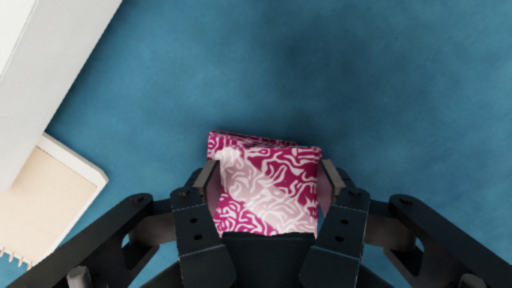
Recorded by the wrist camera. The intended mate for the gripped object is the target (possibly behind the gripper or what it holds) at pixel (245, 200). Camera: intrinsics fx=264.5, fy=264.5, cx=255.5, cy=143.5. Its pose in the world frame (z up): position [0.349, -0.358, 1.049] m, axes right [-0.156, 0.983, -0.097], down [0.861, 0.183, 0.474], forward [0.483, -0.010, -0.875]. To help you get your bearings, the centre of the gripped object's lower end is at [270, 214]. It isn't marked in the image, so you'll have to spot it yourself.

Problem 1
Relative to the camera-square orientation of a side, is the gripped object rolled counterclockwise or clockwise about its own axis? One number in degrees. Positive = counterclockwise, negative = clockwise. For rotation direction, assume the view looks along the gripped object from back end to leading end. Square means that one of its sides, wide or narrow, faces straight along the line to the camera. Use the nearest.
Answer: -1.5
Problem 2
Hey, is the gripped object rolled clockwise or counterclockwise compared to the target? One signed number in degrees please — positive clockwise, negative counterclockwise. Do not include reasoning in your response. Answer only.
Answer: -10.0
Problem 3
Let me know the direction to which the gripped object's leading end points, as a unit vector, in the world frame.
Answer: [0.27, 0.00, -0.96]
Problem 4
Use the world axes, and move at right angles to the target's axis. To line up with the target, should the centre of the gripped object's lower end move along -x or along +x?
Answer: +x
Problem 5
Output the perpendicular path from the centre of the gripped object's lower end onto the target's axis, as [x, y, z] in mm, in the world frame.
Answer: [3.8, -16.9, 0.0]
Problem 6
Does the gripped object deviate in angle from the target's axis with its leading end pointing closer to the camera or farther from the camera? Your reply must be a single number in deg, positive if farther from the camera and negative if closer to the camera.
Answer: +15.7
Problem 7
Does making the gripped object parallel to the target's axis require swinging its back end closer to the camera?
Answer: no
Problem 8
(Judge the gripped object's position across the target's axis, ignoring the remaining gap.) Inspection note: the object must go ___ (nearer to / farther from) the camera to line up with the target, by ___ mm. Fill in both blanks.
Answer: Farther from, 2.8 mm
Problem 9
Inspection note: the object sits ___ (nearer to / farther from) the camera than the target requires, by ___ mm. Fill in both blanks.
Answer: Nearer to, 2.8 mm
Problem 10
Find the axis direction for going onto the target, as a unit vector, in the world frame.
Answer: [0.00, 0.00, -1.00]
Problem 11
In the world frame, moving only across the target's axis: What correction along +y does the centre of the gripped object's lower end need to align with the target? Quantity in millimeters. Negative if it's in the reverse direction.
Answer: -16.9
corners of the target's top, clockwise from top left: [208, 135], [304, 152], [275, 251], [200, 236]
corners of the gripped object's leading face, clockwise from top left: [222, 144], [322, 146], [314, 276], [226, 273]
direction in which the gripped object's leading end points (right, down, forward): [0.05, -0.22, 0.97]
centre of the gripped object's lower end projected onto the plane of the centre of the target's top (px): [271, 200]
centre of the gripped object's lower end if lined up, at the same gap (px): [243, 213]
